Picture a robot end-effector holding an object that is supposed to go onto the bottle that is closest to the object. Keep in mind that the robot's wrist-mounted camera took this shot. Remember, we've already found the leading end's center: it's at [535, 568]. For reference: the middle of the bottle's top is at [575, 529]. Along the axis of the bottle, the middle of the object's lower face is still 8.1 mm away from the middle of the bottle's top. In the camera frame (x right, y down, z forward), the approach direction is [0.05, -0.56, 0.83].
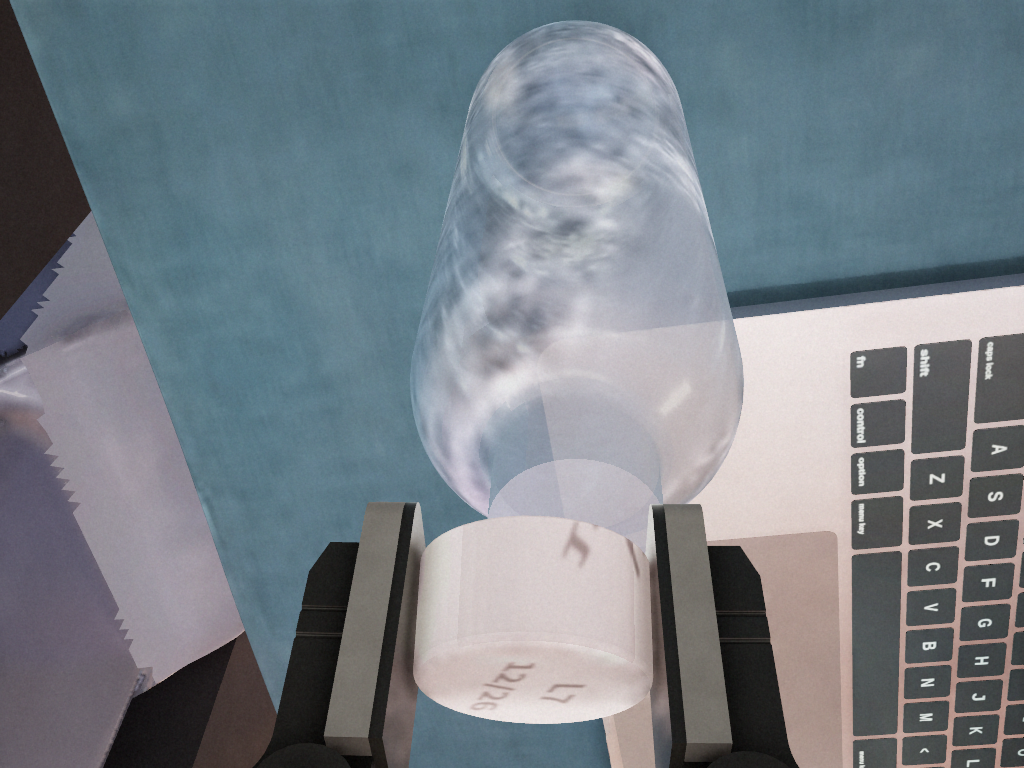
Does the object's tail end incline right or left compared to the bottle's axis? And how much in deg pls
Right, 1°
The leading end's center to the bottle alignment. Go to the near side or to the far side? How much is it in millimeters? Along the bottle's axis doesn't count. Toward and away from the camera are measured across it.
0 mm
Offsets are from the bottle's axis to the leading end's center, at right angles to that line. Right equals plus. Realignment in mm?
6 mm
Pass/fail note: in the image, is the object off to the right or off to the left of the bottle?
Off to the left
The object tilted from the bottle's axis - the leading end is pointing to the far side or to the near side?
Near side
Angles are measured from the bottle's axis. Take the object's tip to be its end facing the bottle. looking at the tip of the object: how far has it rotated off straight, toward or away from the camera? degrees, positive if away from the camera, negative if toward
-22°
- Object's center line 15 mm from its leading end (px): [532, 671]
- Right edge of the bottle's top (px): [666, 532]
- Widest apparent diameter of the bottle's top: 177 px
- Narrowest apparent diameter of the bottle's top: 133 px
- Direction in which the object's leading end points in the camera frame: [0.04, -0.82, 0.57]
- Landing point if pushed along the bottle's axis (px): [537, 530]
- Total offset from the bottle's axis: 6 mm
